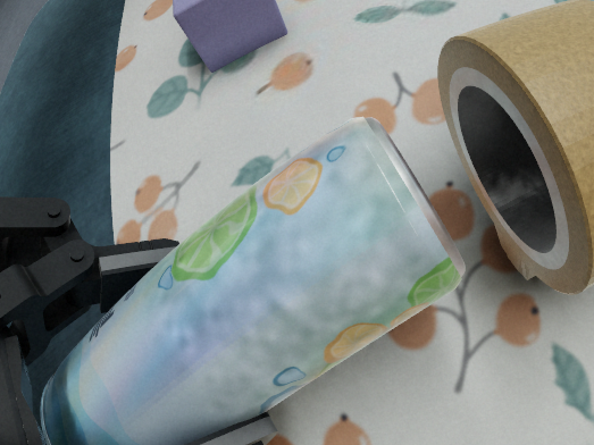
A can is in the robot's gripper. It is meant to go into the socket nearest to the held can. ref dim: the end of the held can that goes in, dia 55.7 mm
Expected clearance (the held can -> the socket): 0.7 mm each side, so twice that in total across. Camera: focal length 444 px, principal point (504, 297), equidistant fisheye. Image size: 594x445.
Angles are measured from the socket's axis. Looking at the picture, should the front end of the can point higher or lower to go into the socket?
lower
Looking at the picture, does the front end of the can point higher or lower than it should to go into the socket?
higher
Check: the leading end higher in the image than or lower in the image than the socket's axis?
higher
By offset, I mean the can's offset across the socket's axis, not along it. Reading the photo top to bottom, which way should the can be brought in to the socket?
Toward the bottom
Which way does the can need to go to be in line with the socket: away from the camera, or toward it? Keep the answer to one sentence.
It needs to go away from the camera.
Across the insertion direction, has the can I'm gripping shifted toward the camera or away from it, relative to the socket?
It has shifted toward the camera.
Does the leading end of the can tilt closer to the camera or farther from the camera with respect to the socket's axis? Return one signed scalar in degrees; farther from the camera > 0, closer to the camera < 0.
-5.2
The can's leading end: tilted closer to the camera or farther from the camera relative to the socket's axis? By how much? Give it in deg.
5.2 deg closer
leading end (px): (420, 192)
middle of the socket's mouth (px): (502, 171)
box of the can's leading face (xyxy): [374, 114, 468, 270]
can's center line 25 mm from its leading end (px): (345, 241)
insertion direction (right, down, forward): [0.85, -0.49, 0.18]
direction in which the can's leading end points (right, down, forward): [0.84, -0.53, 0.08]
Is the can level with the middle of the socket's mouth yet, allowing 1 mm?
no
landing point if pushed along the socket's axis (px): (501, 152)
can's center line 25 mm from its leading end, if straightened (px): (341, 236)
